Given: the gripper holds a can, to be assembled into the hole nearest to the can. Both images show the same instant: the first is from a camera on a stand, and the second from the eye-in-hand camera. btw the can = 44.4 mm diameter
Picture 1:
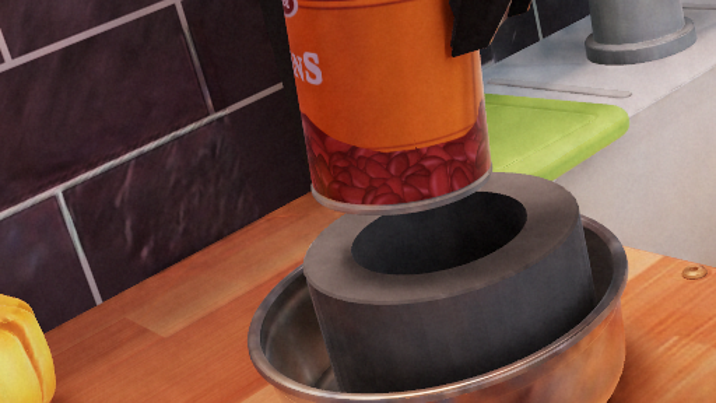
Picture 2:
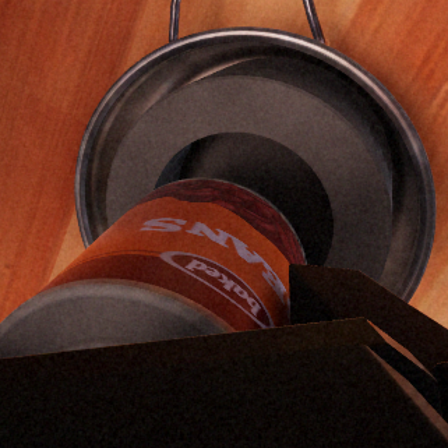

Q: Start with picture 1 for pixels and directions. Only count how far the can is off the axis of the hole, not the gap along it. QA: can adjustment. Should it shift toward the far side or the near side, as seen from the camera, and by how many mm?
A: Far side, 4 mm
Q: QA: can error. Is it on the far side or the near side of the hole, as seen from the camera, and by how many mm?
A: Near side, 4 mm
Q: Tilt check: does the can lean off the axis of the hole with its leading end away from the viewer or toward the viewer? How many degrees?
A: 1° toward
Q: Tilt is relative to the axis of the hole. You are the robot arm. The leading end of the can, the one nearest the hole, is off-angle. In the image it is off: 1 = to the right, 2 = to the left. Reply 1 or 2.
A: 2
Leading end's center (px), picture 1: (402, 180)
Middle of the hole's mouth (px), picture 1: (438, 230)
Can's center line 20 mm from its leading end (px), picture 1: (391, 102)
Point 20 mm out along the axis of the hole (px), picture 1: (420, 158)
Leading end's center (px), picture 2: (206, 273)
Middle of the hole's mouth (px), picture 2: (237, 223)
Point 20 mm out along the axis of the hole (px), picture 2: (216, 254)
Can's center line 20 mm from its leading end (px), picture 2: (187, 310)
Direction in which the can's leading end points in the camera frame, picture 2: [0.25, -0.27, 0.93]
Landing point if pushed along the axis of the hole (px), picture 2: (225, 245)
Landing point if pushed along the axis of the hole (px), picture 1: (417, 242)
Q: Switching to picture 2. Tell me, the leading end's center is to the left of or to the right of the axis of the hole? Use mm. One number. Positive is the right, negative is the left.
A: -3
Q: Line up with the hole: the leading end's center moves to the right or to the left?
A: Right
